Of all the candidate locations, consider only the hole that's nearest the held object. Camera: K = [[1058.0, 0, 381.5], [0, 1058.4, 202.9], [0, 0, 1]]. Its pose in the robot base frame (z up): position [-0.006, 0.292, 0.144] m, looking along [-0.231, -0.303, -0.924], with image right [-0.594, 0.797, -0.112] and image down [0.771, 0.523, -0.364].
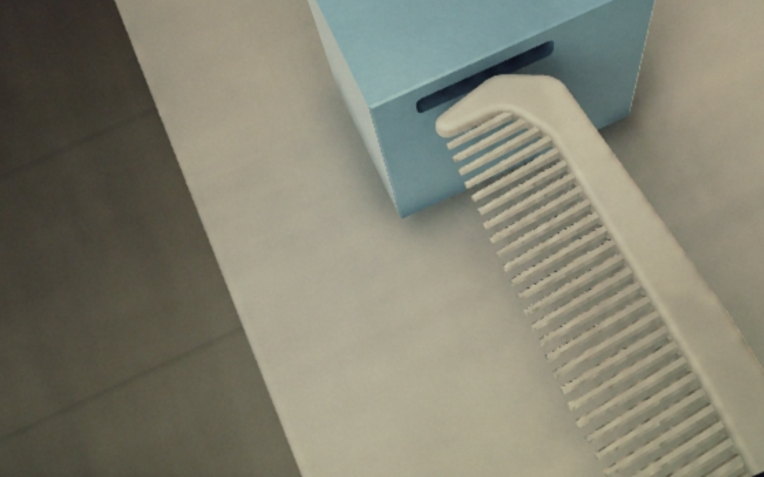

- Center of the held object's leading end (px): [490, 80]
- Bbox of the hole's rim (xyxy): [415, 38, 554, 114]
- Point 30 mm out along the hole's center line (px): [567, 225]
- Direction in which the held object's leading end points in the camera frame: [-0.37, -0.81, 0.46]
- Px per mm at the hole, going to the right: 5.9
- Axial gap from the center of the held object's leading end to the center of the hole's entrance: 0.24 cm
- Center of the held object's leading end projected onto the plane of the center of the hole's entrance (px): [484, 69]
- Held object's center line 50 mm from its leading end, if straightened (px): [637, 345]
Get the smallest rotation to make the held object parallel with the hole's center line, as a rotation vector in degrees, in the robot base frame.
[-4, 2, 1]
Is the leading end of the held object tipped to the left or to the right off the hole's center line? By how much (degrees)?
0°
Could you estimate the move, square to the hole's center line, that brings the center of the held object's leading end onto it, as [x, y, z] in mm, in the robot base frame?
[-0.1, 0.0, -2.8]
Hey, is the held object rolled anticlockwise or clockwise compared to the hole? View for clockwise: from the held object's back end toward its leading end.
Clockwise
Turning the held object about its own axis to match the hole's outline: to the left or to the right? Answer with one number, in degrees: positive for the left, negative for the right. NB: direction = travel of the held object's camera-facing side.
6
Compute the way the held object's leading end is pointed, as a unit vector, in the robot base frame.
[-0.51, -0.85, -0.09]
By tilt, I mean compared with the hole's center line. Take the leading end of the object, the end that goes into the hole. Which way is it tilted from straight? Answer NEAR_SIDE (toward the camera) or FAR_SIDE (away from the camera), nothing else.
FAR_SIDE
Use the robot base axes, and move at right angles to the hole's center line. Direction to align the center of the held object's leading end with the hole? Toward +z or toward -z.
-z
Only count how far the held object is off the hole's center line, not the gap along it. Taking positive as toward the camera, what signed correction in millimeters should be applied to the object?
-2.8 mm
